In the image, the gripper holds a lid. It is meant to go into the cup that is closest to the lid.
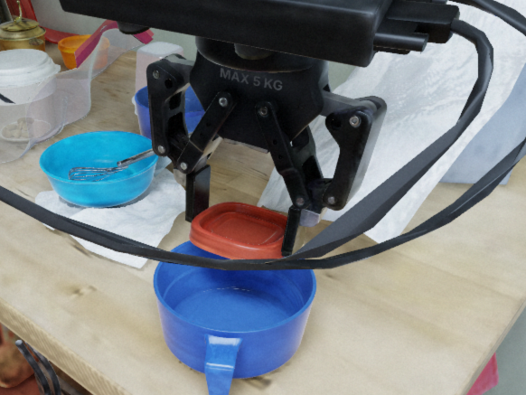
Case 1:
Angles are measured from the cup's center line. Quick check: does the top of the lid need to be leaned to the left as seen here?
Yes.

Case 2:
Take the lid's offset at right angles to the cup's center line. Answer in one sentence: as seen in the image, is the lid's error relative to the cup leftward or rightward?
Its error is rightward.

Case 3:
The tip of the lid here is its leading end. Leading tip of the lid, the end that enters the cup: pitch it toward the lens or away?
Away

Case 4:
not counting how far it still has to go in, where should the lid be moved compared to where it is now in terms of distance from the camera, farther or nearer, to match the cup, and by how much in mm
nearer, 32 mm

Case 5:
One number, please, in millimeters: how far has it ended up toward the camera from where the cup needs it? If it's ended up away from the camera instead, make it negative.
-32 mm

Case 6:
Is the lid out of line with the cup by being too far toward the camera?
No
